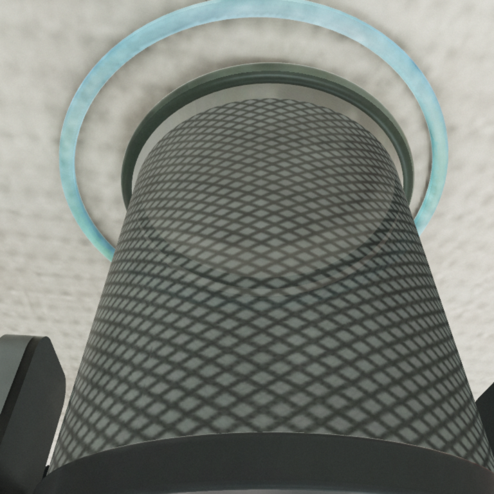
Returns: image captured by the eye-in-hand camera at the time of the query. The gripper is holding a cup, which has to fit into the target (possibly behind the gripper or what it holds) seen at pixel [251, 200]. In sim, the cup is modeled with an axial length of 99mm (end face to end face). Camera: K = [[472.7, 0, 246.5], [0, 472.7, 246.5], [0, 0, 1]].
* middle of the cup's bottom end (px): (266, 195)
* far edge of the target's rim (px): (254, 307)
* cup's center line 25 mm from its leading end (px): (267, 253)
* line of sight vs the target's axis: 41 degrees
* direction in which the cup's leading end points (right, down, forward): [0.01, -0.73, 0.68]
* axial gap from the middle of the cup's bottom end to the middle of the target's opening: 8 mm
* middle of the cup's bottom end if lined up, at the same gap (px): (251, 216)
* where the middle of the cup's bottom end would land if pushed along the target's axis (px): (265, 180)
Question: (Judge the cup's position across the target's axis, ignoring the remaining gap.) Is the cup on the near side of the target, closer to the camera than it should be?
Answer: Yes
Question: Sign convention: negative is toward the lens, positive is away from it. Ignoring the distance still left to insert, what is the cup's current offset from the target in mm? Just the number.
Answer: -9
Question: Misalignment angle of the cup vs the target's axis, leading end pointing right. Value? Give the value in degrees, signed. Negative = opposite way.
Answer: 0
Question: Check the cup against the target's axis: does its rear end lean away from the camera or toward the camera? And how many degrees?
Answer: 1 degree away
